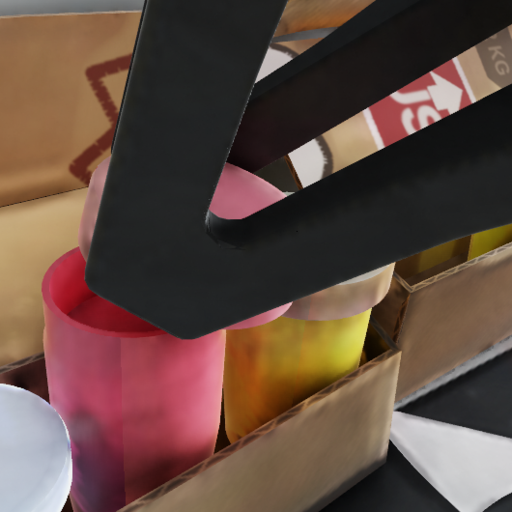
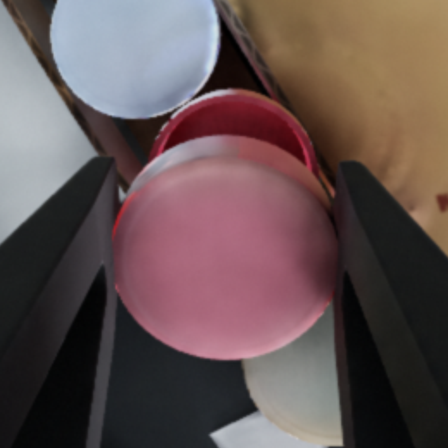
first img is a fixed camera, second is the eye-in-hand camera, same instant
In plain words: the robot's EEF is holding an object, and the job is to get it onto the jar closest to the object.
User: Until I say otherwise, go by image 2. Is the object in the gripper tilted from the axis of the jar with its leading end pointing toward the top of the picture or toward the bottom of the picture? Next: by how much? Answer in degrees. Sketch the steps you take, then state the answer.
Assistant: Leading end at [226, 236]
10 mm back along its center line: [224, 268]
If it were straight, that would be at [225, 250]
The difference has a component of 18.5 px toward the bottom of the picture
At about 7.52 px/mm, that's 18.5 / 7.52 = 2.5 mm
Its rear end leans asin(2.5 / 10) = 14° that way, so its leading end points toward the top of the picture
Answer: Up, 14 degrees
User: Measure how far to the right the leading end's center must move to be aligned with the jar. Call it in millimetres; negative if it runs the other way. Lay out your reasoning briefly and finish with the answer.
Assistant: Leading end at [226, 236], jar at [232, 180]
Gap along the axis ≈ 4.4 mm
Pushed straight on, it lands at [227, 231]
Its miss has a component of 5.5 px to the left
Scale that way ≈ 6.96 px/mm
Offset = 5.5 / 6.96 = 0.8 mm
Answer: 0.8
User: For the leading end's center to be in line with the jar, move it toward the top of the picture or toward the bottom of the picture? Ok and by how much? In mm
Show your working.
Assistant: Leading end at [226, 236], jar at [232, 180]
Gap along the axis ≈ 4.4 mm
Pushed straight on, it lands at [227, 231]
Its miss has a component of 50.7 px toward the bottom of the picture
Scale that way ≈ 6.81 px/mm
Offset = 50.7 / 6.81 = 7.4 mm
Answer: Up, 7.4 mm
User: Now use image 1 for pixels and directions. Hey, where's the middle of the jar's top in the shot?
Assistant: [136, 280]
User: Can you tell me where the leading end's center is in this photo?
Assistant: [191, 257]
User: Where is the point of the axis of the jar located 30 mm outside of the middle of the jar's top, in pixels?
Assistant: [132, 67]
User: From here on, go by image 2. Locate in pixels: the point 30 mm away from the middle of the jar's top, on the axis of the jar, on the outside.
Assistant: [231, 212]
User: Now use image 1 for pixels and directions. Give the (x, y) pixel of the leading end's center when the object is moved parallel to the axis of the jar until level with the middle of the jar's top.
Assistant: [190, 284]
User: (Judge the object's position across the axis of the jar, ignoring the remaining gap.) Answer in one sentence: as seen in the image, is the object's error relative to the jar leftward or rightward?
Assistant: Its error is rightward.
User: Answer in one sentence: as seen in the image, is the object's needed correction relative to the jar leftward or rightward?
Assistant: Its needed correction is leftward.
